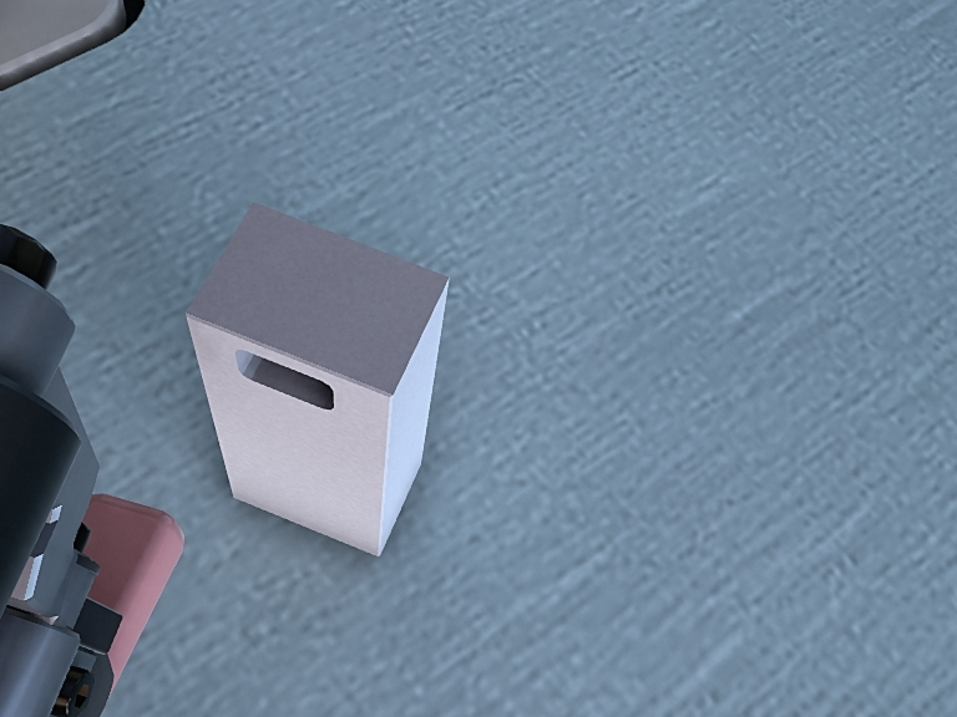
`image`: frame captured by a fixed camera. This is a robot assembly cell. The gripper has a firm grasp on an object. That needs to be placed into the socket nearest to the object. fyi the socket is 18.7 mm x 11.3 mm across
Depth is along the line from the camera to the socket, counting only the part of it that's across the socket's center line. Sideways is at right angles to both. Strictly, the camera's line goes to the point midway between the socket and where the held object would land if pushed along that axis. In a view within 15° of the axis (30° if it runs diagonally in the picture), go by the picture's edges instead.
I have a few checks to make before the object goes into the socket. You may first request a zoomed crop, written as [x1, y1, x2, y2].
[0, 200, 470, 670]
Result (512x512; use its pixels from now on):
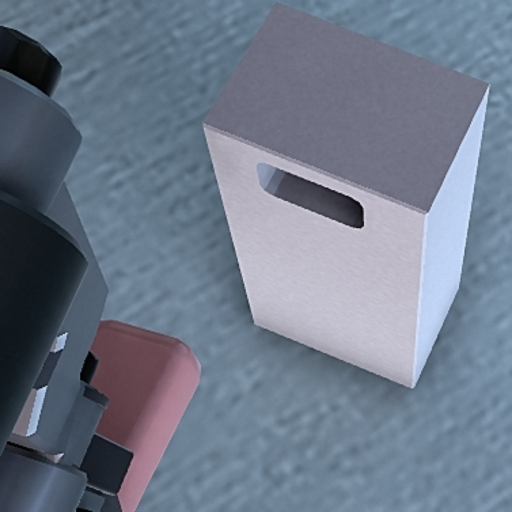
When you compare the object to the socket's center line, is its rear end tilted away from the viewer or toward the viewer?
toward
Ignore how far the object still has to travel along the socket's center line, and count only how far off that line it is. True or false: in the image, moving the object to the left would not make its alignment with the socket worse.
False
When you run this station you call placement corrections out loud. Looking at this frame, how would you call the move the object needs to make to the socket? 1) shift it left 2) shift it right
2
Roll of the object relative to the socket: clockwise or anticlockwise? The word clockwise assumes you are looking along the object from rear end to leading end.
anticlockwise
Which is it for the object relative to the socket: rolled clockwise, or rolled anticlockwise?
anticlockwise
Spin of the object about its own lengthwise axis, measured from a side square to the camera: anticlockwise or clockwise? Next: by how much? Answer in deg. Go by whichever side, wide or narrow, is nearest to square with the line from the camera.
anticlockwise, 27°
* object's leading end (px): (153, 338)
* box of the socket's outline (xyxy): [254, 158, 364, 232]
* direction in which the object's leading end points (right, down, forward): [0.30, -0.79, 0.53]
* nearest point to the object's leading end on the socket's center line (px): (218, 367)
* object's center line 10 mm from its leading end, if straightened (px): (119, 398)
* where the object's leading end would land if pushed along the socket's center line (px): (250, 168)
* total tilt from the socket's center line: 5°
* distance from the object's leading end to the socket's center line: 0.011 m
